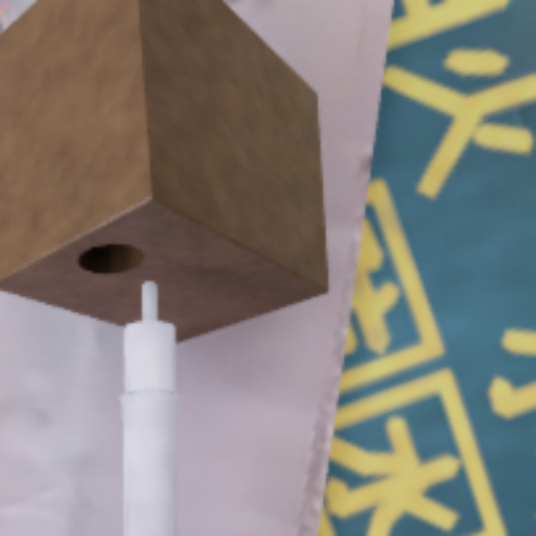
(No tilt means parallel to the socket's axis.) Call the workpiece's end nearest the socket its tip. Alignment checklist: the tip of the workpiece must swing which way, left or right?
left
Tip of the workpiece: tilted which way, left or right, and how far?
4° to the right
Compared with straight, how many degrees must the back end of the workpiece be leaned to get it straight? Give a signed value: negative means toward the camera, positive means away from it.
-5°
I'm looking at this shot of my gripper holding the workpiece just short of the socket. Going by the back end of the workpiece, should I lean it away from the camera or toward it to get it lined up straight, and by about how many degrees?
Toward the camera, 5°
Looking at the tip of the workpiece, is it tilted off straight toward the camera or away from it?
Toward
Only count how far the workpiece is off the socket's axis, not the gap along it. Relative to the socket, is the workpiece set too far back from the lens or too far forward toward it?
Too far back from the lens, 1.8 mm.
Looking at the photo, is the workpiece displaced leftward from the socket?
No
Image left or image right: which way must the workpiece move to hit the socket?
Image left
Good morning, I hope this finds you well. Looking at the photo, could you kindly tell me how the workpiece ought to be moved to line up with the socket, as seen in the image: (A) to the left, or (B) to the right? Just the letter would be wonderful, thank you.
A
